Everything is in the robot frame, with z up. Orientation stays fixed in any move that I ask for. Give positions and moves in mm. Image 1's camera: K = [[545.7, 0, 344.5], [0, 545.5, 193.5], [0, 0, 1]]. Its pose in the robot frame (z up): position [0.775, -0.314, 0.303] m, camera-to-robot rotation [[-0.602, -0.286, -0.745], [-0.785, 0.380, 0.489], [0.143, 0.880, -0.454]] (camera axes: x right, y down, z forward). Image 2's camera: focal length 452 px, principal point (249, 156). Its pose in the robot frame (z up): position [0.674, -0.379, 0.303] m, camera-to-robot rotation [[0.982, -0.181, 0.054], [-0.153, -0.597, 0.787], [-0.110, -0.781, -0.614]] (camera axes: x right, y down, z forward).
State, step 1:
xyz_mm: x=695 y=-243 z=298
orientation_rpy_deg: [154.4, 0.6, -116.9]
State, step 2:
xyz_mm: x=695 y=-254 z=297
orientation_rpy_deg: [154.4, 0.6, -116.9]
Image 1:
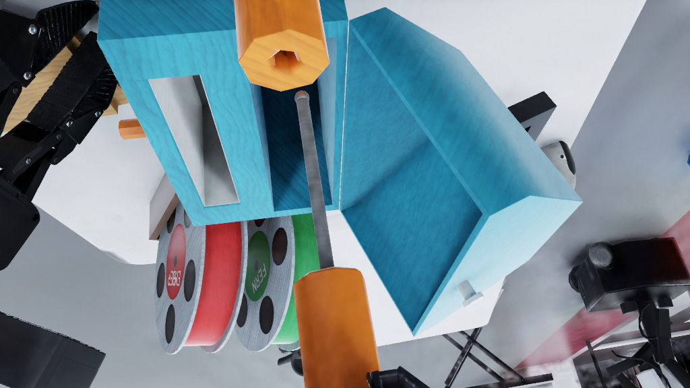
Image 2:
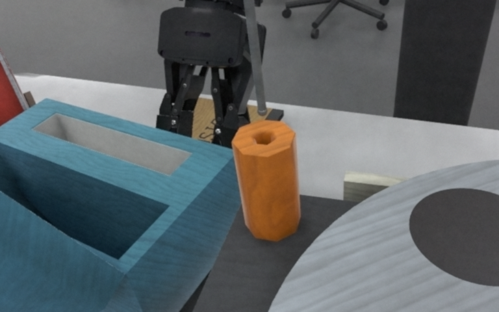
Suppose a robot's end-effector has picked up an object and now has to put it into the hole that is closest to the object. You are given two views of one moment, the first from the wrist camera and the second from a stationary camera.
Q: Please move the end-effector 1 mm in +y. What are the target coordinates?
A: x=695 y=-253 z=297
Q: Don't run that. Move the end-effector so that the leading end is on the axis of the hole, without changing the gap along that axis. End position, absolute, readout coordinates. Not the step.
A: x=695 y=-250 z=297
